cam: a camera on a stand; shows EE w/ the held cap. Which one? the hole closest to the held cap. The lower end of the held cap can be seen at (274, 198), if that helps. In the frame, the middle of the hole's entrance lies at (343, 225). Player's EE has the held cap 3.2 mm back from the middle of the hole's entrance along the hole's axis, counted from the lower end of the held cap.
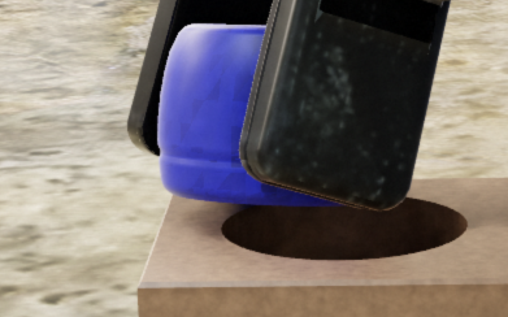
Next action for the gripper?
Tilt the held cap's back end 3 deg left and 9 deg to the near side, pivoting on its bottom. Shift the held cap 0.90 cm right and 0.26 cm to the near side. Then slide it straight in.
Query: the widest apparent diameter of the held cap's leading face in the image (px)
224
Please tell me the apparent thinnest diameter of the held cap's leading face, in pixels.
23
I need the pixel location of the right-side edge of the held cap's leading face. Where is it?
(387, 201)
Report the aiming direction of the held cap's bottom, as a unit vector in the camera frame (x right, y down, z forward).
[-0.02, 1.00, 0.08]
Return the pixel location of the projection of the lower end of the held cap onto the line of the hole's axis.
(343, 201)
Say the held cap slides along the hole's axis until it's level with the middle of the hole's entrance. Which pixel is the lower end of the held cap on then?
(275, 221)
